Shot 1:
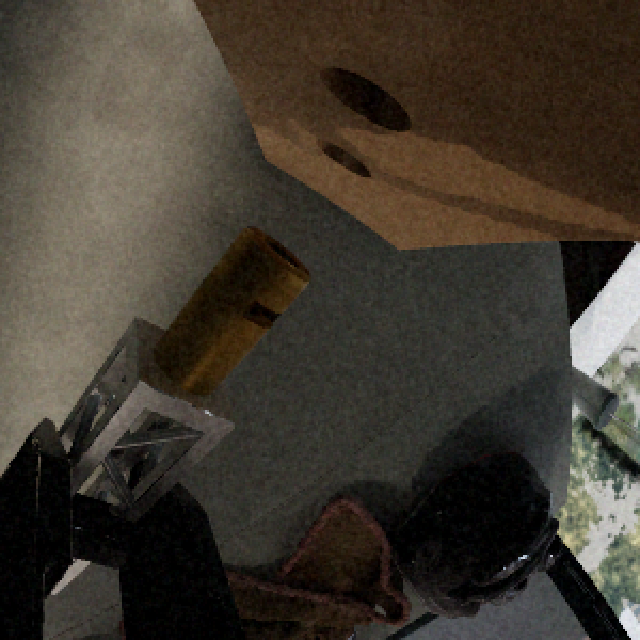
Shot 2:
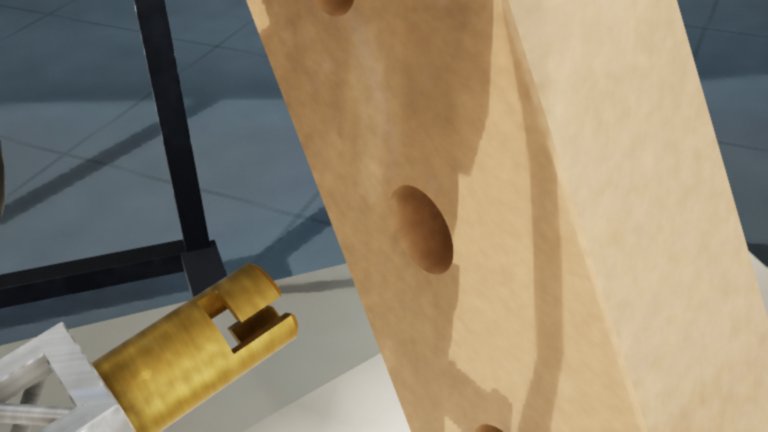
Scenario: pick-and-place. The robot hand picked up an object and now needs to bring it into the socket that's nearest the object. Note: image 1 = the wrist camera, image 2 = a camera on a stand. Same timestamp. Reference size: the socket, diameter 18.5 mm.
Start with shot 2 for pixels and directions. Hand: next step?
Swing the object's back end 6° toward the top of the picture and 8° nearer to the camera, pivoting on its leading end. Move the object 2 mm further from the camera. Then guide it straight in.
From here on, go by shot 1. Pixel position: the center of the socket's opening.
(365, 100)
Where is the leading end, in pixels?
(281, 250)
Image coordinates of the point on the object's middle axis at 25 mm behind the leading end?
(199, 349)
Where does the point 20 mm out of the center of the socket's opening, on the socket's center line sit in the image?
(311, 186)
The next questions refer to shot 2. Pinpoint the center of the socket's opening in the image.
(420, 230)
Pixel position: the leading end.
(274, 298)
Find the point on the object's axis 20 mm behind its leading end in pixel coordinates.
(172, 366)
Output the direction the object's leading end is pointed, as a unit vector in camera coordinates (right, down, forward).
[0.78, -0.51, 0.37]
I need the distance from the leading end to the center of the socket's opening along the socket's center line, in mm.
33
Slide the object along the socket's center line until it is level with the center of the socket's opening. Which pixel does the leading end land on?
(422, 221)
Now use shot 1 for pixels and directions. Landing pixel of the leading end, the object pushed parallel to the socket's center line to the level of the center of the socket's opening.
(375, 102)
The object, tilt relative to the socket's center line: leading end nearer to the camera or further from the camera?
nearer
